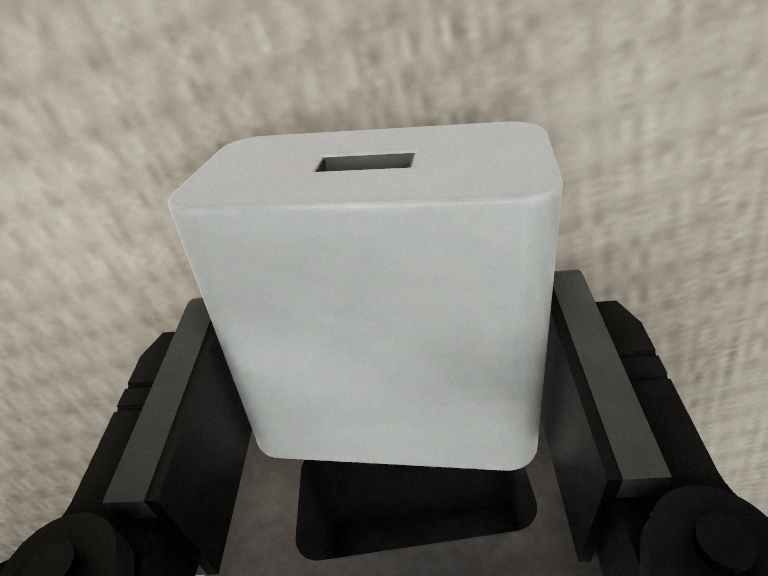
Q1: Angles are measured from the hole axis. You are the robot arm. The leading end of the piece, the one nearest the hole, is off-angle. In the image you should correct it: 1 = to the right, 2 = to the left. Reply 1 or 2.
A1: 1

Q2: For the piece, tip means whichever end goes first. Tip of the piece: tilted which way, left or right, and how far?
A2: 3° to the left

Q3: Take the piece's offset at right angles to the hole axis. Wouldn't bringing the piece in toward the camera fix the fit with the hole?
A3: No

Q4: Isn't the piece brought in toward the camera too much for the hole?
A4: Yes

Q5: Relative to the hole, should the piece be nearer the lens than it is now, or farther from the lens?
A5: Farther

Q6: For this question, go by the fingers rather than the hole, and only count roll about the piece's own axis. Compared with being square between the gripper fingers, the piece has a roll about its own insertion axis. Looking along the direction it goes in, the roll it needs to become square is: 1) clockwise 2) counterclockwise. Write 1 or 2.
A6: 2

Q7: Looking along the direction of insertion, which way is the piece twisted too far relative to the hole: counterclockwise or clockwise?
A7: clockwise

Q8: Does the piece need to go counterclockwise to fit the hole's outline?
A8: Yes

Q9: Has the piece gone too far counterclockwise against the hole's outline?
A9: No
